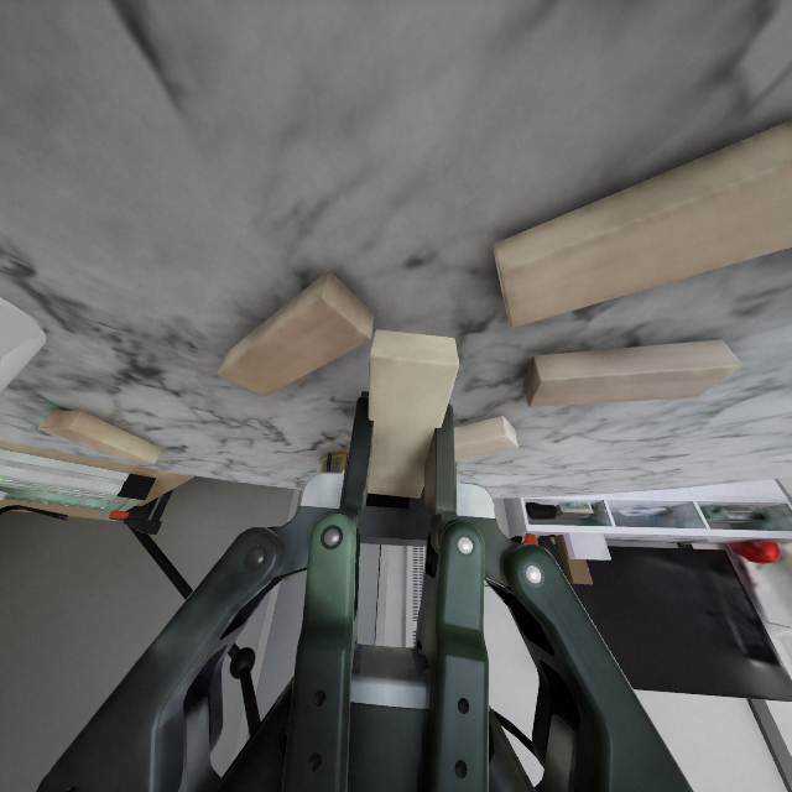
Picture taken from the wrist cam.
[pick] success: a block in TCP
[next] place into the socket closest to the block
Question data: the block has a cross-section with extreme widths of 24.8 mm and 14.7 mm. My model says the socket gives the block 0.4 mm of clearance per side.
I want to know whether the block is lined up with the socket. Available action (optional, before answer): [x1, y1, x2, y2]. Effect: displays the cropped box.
[250, 300, 500, 550]
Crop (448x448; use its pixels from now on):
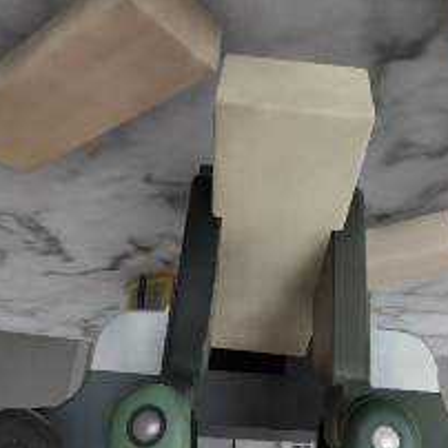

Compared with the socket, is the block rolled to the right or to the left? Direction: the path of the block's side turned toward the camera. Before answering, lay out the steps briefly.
Across its leading end, its midline runs from (212, 322) to (305, 332)
Matched to the socket, that would run from (212, 323) to (305, 330)
So it's rolled about 2° to the left
Answer: Left

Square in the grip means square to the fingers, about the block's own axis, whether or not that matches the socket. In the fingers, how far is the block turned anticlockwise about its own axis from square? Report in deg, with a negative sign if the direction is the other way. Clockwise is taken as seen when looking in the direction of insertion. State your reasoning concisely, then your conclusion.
Across its leading end, its midline runs from (212, 322) to (305, 332)
Square in the fingers, that would run from (212, 323) to (305, 330)
So it's rolled about 2° clockwise
Answer: -2

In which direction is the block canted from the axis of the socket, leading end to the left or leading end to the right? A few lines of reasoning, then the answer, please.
Leading end at (258, 327)
50 mm back along its center line: (279, 193)
If it were straight, that would be at (272, 253)
The difference has a component of 8.7 px to the right
At about 5.32 px/mm, that's 8.7 / 5.32 = 1.6 mm
Its tail end leans asin(1.6 / 50) = 2° that way, so its leading end points to the left
Answer: Left

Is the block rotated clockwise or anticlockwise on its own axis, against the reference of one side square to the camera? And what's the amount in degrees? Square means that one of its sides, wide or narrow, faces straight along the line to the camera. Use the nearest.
Anticlockwise, 4°

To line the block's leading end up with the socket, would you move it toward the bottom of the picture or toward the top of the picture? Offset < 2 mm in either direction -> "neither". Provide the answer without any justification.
Down

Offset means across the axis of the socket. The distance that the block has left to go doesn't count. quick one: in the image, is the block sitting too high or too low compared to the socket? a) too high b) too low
a

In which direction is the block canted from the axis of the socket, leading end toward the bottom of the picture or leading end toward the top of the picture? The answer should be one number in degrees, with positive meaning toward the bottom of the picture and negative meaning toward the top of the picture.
16

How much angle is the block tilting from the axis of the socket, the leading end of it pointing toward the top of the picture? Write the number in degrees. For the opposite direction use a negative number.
-16
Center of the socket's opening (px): (249, 342)
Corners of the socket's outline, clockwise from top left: (205, 311), (296, 316), (296, 375), (199, 369)
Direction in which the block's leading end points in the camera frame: [-0.08, 0.74, 0.67]
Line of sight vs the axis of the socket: 13°

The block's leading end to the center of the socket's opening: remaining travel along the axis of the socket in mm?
Can't tell exactly from nearly end-on: about 2 to 17 mm. A look from the side would settle it.
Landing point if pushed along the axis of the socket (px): (257, 333)
